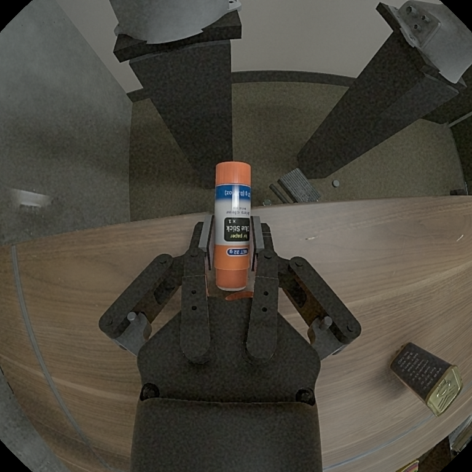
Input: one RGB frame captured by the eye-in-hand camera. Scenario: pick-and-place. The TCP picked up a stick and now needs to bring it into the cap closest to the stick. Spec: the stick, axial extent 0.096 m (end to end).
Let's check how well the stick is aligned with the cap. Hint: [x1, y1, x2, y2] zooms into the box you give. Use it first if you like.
[90, 160, 310, 380]
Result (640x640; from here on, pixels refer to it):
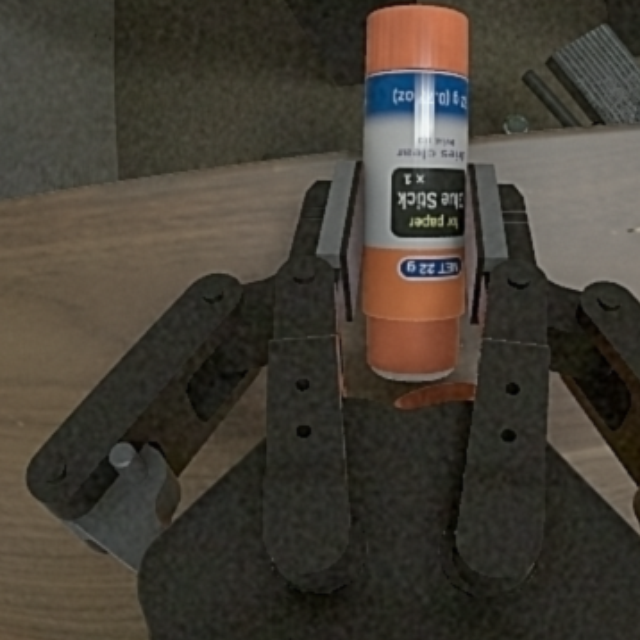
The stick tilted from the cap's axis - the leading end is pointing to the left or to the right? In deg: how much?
11° left
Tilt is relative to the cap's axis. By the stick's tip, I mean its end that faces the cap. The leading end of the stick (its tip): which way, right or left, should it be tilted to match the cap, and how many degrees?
Right, 11°
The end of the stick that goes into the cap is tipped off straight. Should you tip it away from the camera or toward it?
toward
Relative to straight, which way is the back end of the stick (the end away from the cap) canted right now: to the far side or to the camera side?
Camera side
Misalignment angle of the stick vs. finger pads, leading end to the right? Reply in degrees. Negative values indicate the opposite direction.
0
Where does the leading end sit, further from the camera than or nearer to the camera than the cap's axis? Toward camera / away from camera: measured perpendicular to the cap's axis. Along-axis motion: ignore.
Nearer
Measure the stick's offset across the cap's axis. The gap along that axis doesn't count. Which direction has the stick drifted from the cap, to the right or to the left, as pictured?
It has drifted to the left.
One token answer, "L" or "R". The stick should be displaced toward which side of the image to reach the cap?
R
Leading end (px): (412, 369)
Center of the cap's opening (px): (438, 395)
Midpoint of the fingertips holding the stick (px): (414, 205)
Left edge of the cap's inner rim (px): (397, 403)
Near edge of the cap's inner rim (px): (441, 407)
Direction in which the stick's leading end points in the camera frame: [-0.01, 1.00, 0.05]
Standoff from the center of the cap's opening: 13.5 mm
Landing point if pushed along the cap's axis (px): (421, 415)
